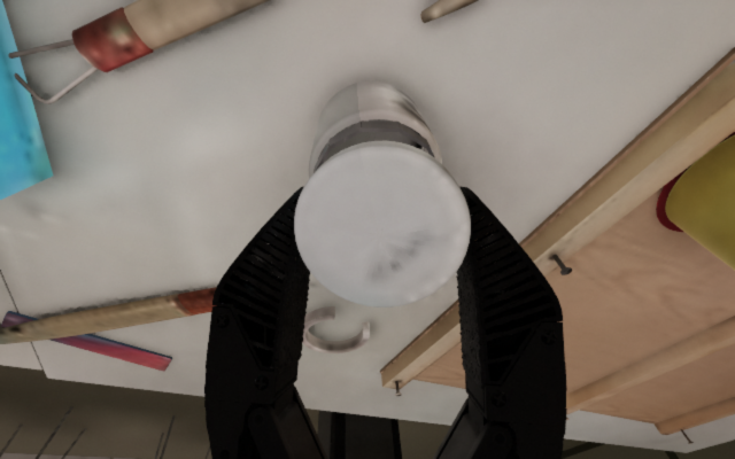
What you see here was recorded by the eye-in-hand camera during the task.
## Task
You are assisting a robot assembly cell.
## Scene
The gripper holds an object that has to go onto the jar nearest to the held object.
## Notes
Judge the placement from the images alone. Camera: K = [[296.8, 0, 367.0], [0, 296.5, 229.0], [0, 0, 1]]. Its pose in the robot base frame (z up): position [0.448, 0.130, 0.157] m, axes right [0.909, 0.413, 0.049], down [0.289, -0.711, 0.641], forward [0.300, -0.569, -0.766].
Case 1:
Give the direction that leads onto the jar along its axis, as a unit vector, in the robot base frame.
[0.00, 0.00, -1.00]
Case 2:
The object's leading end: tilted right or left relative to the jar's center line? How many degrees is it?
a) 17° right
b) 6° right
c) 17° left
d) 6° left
b
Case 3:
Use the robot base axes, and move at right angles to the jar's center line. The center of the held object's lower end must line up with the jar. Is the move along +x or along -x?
-x
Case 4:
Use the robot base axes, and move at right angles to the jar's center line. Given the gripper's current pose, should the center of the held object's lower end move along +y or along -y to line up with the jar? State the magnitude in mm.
2.0 mm +y
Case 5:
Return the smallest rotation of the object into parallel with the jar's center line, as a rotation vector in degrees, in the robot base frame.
[11, 14, 0]
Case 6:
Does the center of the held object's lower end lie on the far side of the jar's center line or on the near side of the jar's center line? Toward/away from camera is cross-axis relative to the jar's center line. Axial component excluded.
far side
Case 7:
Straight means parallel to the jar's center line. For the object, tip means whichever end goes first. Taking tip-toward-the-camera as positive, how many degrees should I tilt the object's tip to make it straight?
17 degrees
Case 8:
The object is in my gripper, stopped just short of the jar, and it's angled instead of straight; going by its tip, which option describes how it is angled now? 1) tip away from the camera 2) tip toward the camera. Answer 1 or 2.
1
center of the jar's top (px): (377, 189)
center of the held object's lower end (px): (381, 224)
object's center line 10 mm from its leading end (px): (380, 236)
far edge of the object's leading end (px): (388, 292)
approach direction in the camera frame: [-0.05, -0.64, 0.77]
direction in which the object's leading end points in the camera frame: [0.09, -0.41, 0.91]
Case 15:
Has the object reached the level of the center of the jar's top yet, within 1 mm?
no
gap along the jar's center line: 20.1 mm
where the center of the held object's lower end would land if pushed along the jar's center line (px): (377, 194)
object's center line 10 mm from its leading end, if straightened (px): (383, 243)
